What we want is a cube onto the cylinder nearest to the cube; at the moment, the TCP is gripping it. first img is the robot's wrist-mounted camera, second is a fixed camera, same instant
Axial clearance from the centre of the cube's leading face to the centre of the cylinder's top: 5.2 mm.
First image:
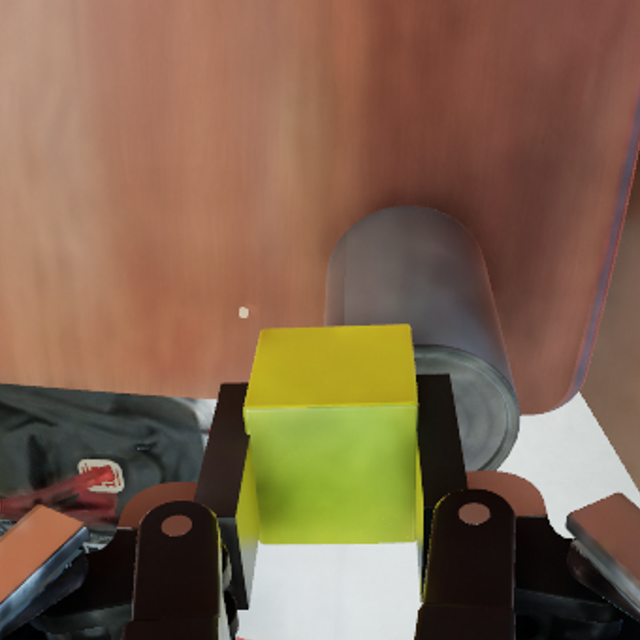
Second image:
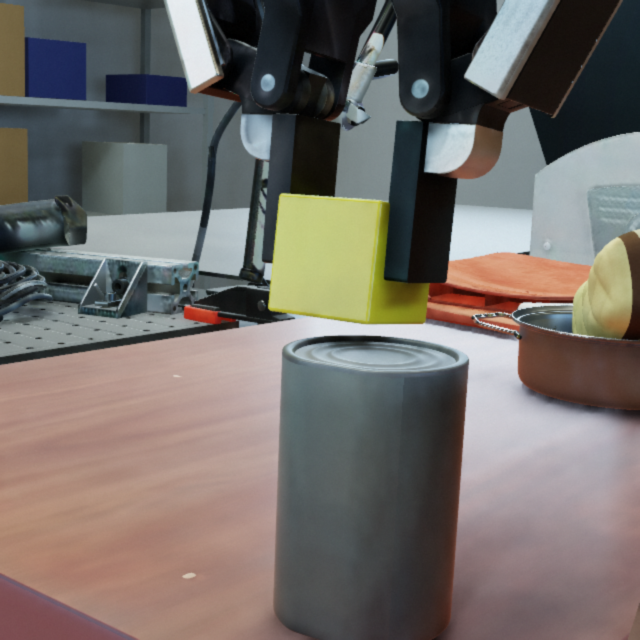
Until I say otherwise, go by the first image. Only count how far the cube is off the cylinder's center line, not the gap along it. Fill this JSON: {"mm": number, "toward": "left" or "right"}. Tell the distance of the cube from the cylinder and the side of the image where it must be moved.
{"mm": 16.3, "toward": "right"}
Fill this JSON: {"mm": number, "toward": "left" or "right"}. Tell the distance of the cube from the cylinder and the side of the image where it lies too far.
{"mm": 16.3, "toward": "left"}
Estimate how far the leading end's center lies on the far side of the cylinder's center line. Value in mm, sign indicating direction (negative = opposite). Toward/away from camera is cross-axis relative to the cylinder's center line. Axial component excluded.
-14.3
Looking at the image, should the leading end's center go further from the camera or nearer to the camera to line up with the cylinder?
further
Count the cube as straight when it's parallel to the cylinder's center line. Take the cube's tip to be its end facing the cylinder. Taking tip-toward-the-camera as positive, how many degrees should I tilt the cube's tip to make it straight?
7 degrees
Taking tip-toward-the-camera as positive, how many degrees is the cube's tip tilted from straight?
-7 degrees
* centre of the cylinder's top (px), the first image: (419, 427)
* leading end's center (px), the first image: (338, 392)
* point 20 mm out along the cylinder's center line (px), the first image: (424, 493)
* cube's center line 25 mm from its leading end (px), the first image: (334, 467)
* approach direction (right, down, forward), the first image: [0.07, -0.53, 0.85]
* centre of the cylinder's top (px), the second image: (375, 355)
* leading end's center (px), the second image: (347, 317)
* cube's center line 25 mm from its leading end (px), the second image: (358, 217)
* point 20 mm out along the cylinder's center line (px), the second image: (379, 269)
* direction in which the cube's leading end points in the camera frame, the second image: [-0.10, 0.99, 0.07]
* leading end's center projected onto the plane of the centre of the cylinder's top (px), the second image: (346, 337)
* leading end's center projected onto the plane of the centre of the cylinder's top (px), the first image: (339, 376)
